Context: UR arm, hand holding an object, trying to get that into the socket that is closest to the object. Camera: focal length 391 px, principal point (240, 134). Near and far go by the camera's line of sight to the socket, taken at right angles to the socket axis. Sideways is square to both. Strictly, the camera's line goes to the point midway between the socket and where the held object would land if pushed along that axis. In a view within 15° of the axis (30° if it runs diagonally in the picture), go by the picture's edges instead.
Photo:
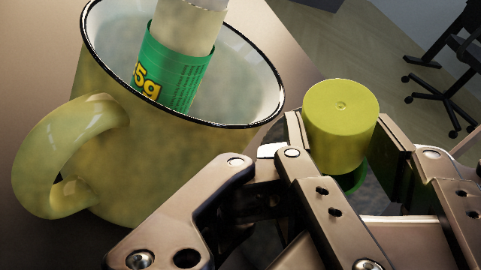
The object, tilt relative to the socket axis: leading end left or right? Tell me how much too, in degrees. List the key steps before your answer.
Leading end at (331, 146)
20 mm back along its center line: (337, 119)
If it were straight, that would be at (340, 123)
The difference has a component of 4.9 px left
At about 2.48 px/mm, that's 4.9 / 2.48 = 2.0 mm
Its rear end leans asin(2.0 / 20) = 6° that way, so its leading end points right
Answer: 6° right
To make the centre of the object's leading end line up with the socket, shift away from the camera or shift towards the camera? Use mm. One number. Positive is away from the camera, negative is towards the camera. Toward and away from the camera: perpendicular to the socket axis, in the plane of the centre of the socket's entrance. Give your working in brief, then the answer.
Leading end at (331, 146), socket at (327, 161)
Gap along the axis ≈ 10.7 mm
Pushed straight in, it lands at (327, 156)
Its miss has a component of 3.9 px away from the camera
Scale that way ≈ 1.83 px/mm
Offset = 3.9 / 1.83 = 2.1 mm
Answer: -2.1
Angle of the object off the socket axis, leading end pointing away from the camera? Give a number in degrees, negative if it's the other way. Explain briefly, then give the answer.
If it were straight, the object would be seen about 30° from end-on
It's seen about 35° from end-on
Its rear end leans 35 - 30 = 5° away from the camera, so its leading end points towards the camera
Answer: -5
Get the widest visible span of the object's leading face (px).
68
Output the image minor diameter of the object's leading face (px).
54
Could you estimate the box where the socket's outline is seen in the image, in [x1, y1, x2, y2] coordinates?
[292, 131, 363, 194]
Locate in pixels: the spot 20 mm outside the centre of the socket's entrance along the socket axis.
(336, 141)
